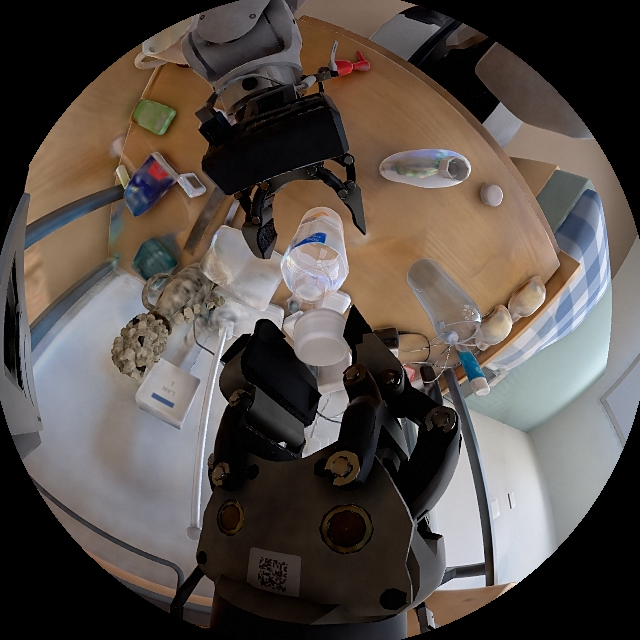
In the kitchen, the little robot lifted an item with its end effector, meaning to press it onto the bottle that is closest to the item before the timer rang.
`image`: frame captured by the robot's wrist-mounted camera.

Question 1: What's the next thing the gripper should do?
Swing the item's tail end 6 degrees left and 7 degrees towards the camera, pivoting on its leading end. Shift the item 10 mm left and 7 mm away from the camera. Then slide it straight on.
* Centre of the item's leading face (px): (320, 327)
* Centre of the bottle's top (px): (307, 296)
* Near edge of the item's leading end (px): (324, 307)
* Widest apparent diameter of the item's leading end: 53 px
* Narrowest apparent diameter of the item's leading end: 36 px
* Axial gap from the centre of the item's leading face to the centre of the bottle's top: 41 mm
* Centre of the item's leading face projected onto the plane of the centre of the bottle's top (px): (323, 290)
